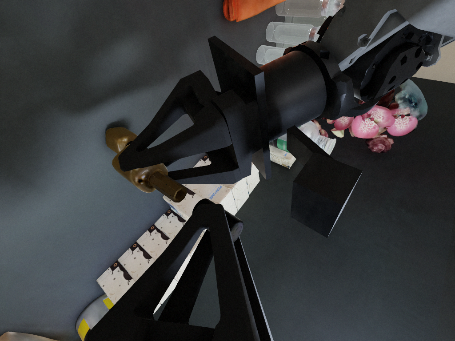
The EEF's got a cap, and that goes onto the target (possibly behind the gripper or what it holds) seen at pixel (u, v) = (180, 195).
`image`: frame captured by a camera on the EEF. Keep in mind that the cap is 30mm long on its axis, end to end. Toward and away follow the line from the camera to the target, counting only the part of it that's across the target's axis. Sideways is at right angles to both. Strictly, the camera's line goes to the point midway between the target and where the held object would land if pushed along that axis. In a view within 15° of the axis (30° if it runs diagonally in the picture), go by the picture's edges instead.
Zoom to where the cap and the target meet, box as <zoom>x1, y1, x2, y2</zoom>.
<zoom>150, 150, 250, 250</zoom>
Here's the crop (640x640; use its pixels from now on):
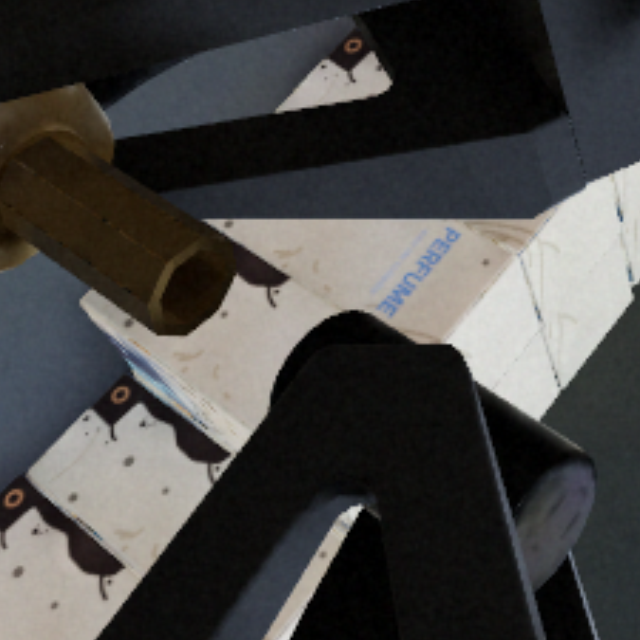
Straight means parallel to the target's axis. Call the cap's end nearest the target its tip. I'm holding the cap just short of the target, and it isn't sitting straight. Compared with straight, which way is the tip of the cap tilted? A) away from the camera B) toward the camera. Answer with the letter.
A
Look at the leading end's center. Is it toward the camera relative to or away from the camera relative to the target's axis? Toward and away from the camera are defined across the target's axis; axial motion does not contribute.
Away
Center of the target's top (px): (193, 288)
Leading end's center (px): (323, 376)
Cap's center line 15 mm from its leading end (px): (430, 450)
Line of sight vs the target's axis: 53.3°
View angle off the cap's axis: 56.3°
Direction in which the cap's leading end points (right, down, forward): [-0.75, -0.38, 0.54]
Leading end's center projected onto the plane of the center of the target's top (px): (225, 309)
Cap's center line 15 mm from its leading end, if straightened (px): (434, 452)
